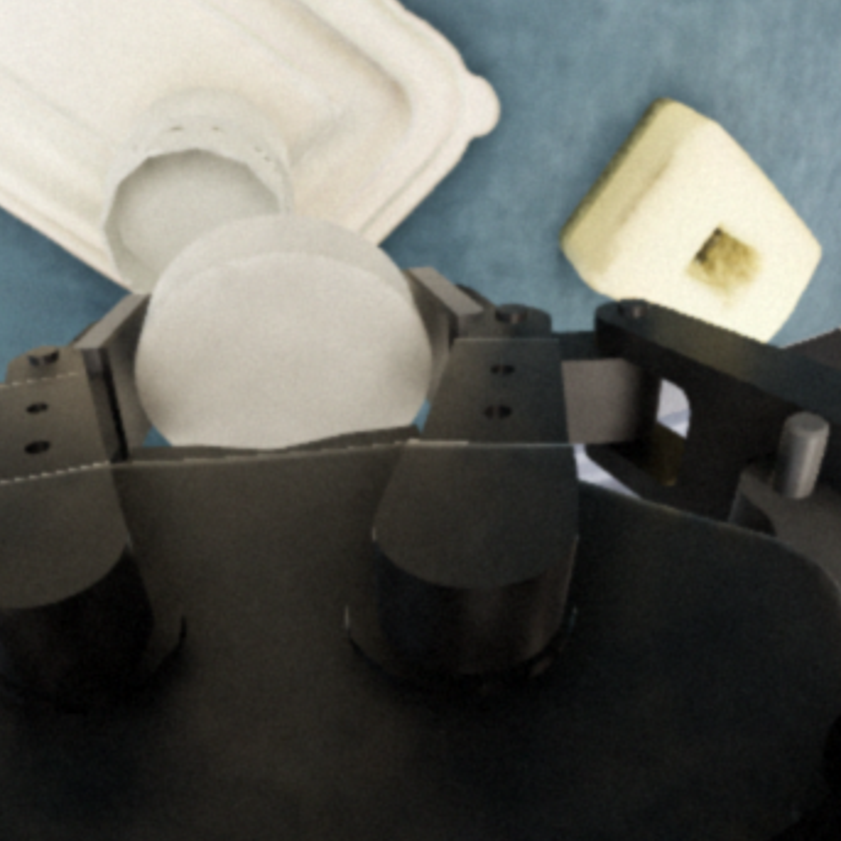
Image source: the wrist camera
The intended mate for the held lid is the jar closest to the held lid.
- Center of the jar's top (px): [193, 234]
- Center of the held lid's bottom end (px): [281, 335]
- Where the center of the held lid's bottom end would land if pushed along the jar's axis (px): [274, 251]
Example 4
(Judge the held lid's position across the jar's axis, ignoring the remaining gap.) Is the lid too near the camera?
No
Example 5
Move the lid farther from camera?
No
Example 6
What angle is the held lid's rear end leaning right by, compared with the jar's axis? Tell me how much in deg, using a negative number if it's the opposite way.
-1
